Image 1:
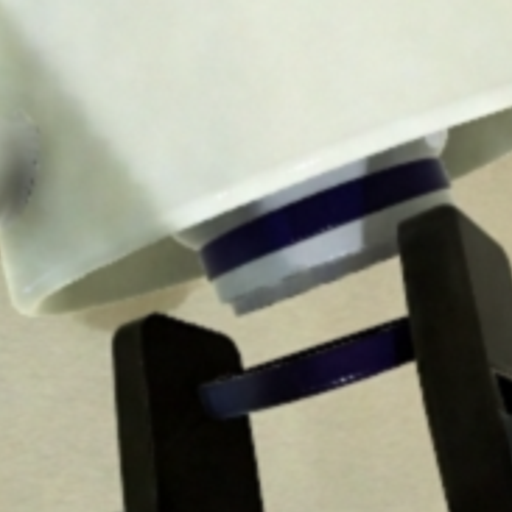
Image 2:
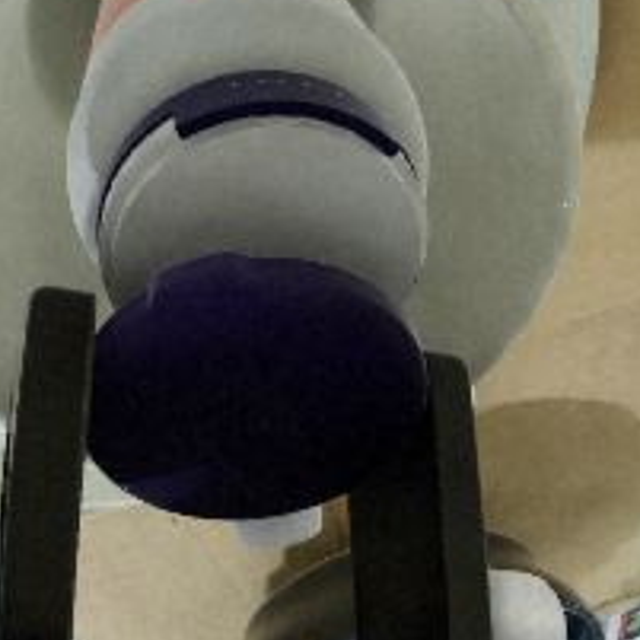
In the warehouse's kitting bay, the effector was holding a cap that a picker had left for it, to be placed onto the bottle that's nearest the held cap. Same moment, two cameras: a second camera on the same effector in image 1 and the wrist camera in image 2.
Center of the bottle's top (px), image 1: (347, 276)
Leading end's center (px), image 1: (335, 341)
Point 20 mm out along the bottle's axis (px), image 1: (397, 399)
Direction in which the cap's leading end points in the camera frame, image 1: [-0.32, -0.92, 0.23]
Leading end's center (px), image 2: (250, 388)
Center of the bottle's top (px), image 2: (270, 269)
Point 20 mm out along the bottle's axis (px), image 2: (296, 392)
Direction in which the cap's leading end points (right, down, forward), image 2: [-0.16, -0.61, 0.78]
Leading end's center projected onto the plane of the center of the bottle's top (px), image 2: (243, 343)
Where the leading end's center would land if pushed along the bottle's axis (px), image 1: (314, 288)
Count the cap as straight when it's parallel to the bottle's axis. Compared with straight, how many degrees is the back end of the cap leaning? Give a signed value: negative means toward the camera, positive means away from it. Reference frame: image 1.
-2°
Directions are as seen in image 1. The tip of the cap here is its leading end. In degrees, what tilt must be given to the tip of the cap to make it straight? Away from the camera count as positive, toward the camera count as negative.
-2°
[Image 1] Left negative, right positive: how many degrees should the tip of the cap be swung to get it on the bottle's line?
-3°
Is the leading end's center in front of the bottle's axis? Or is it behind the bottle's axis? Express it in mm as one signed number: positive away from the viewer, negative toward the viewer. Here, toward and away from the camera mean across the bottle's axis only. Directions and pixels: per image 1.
-9.7
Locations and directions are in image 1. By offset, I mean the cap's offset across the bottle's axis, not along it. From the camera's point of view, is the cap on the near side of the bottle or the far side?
The near side.
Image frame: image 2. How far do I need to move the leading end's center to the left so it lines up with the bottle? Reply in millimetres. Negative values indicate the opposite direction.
-4.5
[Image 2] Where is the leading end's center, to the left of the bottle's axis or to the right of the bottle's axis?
Left
